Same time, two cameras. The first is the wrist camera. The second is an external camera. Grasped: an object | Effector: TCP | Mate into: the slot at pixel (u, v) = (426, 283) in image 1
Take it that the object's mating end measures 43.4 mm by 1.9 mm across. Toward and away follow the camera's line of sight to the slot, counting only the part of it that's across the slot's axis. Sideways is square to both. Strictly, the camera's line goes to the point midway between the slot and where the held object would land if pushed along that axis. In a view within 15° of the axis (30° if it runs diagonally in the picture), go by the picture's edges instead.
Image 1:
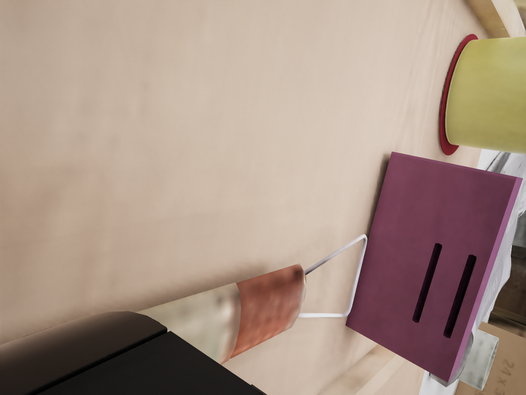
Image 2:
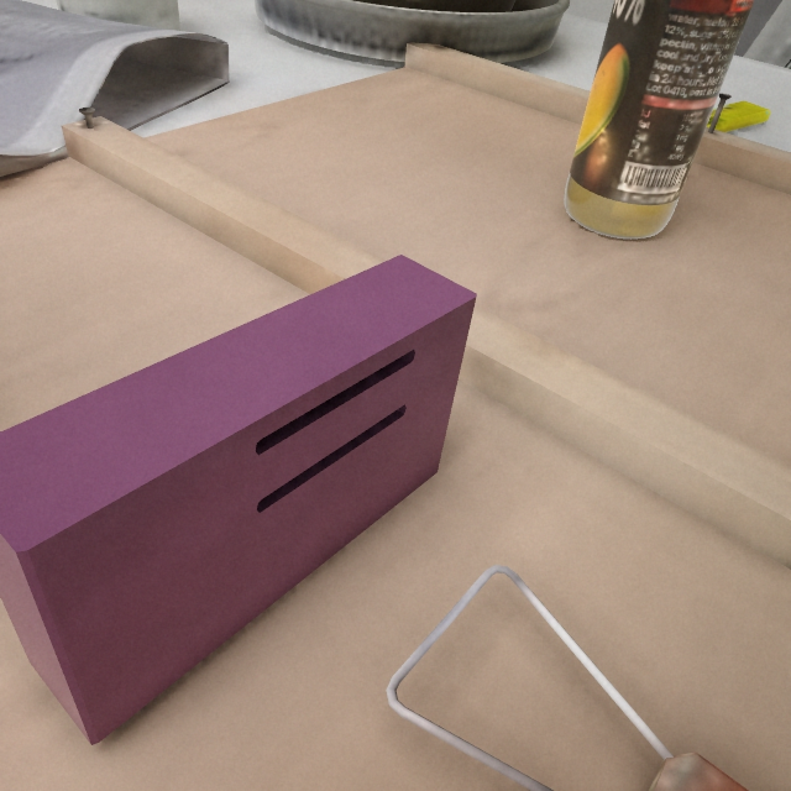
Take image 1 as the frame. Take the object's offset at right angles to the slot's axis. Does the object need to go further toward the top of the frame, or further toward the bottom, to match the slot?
Further toward the bottom

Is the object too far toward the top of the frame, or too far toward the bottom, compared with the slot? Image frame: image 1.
Too far toward the top

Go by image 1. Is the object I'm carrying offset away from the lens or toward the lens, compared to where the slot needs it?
It's offset away from the lens.

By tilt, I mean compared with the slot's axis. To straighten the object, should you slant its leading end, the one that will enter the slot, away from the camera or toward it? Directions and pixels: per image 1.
away
